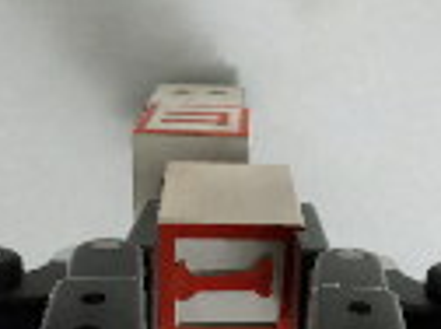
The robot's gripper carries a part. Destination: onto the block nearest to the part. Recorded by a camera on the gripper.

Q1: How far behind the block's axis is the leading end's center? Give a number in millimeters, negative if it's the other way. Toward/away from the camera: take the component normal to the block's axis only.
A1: 3.3

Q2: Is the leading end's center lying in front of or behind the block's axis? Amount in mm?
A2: Behind, 3.3 mm

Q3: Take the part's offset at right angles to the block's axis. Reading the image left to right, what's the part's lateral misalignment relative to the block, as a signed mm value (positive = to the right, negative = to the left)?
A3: +10.5 mm

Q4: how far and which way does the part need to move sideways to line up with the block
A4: 10.5 mm left

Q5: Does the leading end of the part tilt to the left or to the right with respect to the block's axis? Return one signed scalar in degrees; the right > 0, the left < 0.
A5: -4.0

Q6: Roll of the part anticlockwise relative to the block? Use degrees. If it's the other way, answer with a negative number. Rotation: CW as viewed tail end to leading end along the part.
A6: -0.5
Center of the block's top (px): (190, 188)
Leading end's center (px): (227, 215)
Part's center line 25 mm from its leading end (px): (228, 272)
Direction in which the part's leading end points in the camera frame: [-0.08, -0.42, 0.90]
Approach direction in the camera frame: [-0.03, -0.33, 0.94]
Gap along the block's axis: 5.1 mm
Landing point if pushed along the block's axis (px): (228, 207)
